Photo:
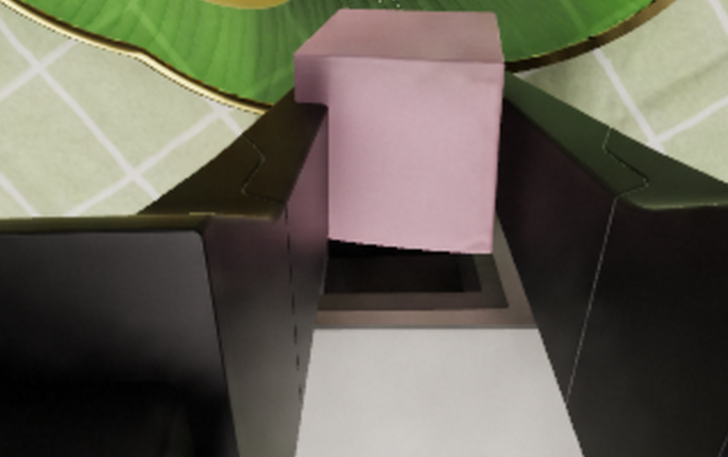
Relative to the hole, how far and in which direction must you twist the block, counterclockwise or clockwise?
Twist it 10.7° counterclockwise.
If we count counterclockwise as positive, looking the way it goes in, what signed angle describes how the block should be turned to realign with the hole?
10.7°
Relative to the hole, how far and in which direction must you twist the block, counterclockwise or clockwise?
Twist it 10.7° counterclockwise.
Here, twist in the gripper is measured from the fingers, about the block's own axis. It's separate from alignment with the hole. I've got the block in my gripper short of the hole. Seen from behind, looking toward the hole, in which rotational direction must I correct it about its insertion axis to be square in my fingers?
Counter-clockwise
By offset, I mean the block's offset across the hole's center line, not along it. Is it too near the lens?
Yes
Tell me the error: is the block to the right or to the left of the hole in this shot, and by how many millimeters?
To the right, 3 millimeters
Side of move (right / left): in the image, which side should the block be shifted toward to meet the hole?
Left
